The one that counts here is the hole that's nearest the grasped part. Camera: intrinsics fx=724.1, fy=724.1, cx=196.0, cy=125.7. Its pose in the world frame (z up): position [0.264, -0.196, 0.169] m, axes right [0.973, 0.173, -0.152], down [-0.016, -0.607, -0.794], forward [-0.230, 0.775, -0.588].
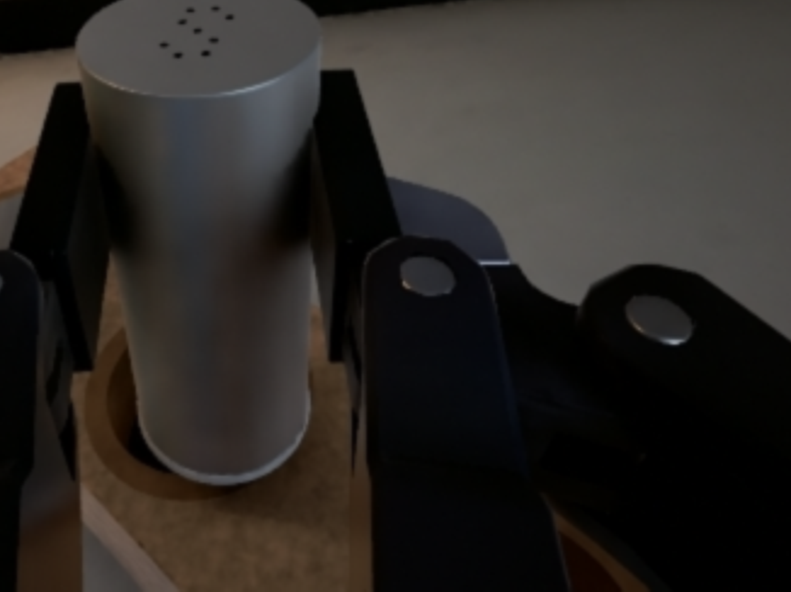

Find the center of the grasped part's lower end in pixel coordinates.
[223, 402]
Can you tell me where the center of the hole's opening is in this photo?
[197, 384]
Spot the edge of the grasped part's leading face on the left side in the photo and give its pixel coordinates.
[138, 420]
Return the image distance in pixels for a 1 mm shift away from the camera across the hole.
4.2
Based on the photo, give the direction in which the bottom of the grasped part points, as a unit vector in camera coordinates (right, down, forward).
[0.06, 0.82, 0.57]
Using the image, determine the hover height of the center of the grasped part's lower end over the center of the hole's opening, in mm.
7 mm
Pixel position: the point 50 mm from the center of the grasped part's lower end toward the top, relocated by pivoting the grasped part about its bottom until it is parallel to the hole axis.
[180, 214]
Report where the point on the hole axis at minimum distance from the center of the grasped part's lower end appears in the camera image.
[191, 363]
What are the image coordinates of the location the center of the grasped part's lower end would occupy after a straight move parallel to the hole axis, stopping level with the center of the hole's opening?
[228, 422]
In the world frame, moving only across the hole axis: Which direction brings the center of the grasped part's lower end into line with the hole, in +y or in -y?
+y
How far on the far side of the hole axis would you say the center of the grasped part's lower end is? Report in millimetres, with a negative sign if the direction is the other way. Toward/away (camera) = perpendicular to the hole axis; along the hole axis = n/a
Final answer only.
-10
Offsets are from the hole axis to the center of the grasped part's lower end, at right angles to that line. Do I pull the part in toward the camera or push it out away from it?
Push it out away from the camera, 10 mm.
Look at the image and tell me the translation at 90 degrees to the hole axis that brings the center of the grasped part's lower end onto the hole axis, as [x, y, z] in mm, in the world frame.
[-7.7, 8.1, 0.0]
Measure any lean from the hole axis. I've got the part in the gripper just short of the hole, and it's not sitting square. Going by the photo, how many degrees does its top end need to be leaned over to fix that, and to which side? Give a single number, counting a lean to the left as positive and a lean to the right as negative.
5°
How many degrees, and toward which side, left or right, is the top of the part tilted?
5 degrees, right
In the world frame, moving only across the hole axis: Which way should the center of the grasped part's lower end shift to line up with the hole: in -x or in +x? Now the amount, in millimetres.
-x, 8 mm
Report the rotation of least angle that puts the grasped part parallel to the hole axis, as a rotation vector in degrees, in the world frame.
[3, -5, 0]
